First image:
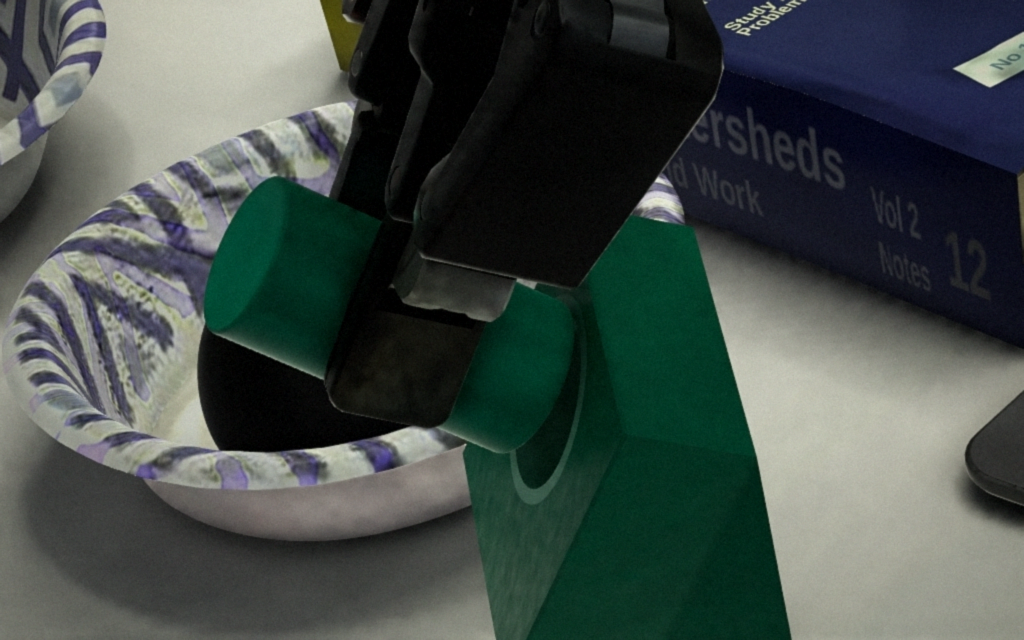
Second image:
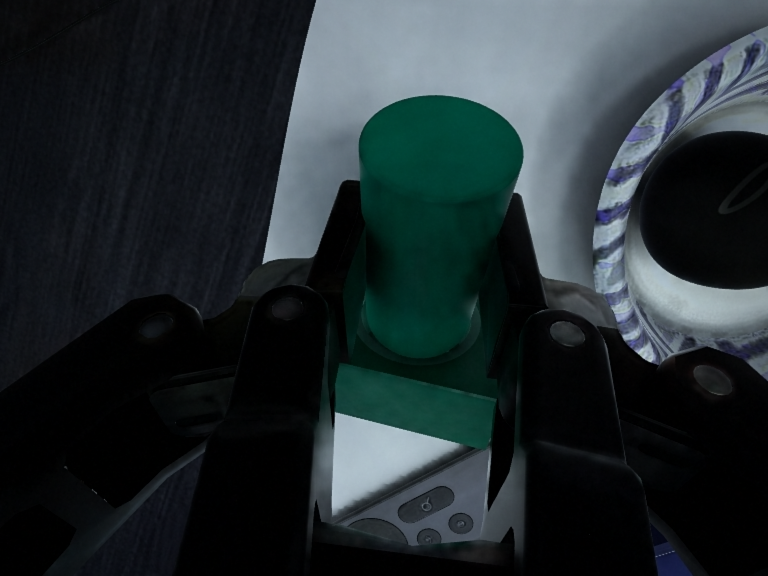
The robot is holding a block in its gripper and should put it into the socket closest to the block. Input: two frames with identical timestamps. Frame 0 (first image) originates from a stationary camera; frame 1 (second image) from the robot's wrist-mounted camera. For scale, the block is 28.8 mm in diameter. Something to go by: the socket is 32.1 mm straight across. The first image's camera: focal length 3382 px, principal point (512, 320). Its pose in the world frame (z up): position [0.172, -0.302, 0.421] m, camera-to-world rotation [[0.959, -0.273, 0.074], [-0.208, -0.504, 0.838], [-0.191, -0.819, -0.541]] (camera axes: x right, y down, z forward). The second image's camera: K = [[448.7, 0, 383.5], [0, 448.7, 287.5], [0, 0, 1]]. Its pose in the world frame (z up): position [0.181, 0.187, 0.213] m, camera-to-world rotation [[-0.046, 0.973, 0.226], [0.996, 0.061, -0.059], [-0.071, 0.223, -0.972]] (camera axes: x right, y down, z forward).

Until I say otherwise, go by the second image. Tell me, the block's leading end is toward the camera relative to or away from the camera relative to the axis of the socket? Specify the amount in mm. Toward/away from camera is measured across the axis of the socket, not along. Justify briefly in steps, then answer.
The second image: leading end at (417, 312), socket at (416, 314)
The first image: leading end at (530, 377), socket at (547, 399)
Let g be the gap along the axis, d the offset away from the second image's camera, and s the offset to the right in the second image
s ≈ 0.4 mm
In the second image it looks 0.6 mm out along the axis: 0.7 g + 0.71 d = 0.6
In the first image it looks -3.2 mm across the axis (down is positive): 0.85 d - 0.52 s = -3.2
Solving: g = 4.4 mm, d = -3.5 mm
=> toward, 3.5 mm
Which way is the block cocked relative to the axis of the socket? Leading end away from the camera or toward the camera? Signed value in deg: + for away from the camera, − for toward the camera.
14
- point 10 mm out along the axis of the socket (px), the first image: (494, 389)
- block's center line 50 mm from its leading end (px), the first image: (283, 270)
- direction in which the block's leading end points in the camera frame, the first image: [0.84, 0.37, 0.40]
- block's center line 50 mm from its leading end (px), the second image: (436, 175)
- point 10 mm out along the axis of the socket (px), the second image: (419, 288)
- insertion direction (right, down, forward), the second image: [-0.03, 0.74, 0.67]
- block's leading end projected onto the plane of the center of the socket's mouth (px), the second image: (416, 322)
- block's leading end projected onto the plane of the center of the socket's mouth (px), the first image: (553, 381)
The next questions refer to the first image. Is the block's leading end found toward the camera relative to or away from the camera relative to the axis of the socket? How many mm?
toward, 1.5 mm
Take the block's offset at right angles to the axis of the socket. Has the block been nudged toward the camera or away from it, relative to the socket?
Toward it
